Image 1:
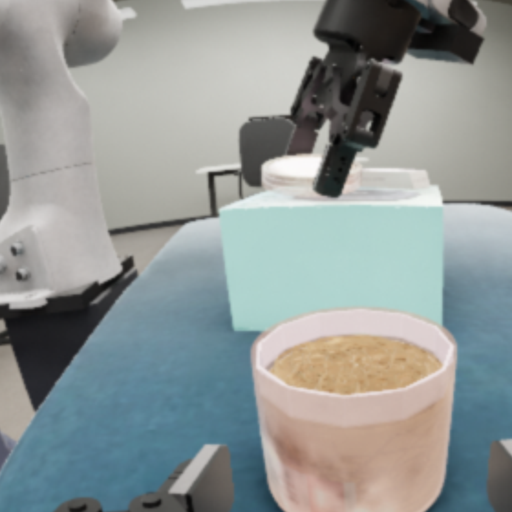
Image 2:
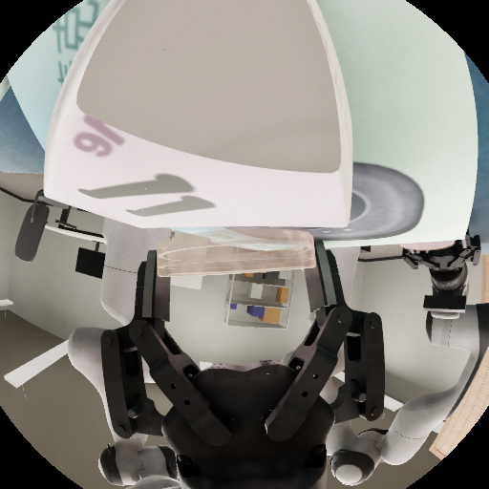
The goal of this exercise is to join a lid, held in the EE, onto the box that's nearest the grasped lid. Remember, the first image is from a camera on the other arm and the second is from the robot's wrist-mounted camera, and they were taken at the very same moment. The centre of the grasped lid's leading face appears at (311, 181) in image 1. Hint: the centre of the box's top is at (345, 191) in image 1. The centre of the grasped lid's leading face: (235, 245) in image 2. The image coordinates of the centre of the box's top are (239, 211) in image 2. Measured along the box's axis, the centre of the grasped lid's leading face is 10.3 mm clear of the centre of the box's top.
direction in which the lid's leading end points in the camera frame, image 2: [-0.06, -0.99, 0.14]
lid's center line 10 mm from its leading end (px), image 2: (236, 264)
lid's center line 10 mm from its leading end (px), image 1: (311, 170)
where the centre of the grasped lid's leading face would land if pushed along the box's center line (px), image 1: (312, 194)
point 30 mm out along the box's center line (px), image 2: (228, 284)
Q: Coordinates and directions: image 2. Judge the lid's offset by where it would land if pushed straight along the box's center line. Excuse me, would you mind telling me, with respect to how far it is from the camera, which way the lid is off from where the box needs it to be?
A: Too far from the camera
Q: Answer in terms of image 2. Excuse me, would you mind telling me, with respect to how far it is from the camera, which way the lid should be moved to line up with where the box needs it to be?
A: Nearer the camera
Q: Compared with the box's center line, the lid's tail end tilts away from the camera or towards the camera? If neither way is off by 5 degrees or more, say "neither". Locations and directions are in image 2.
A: neither
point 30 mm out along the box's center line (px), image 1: (344, 157)
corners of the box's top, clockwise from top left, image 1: (217, 208), (283, 185), (438, 184), (443, 204)
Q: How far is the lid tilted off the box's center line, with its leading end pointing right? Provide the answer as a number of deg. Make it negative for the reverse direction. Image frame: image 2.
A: -12
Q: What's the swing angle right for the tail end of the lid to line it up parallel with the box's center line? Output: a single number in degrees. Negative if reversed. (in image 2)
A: -12
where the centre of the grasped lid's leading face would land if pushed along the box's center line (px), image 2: (238, 227)
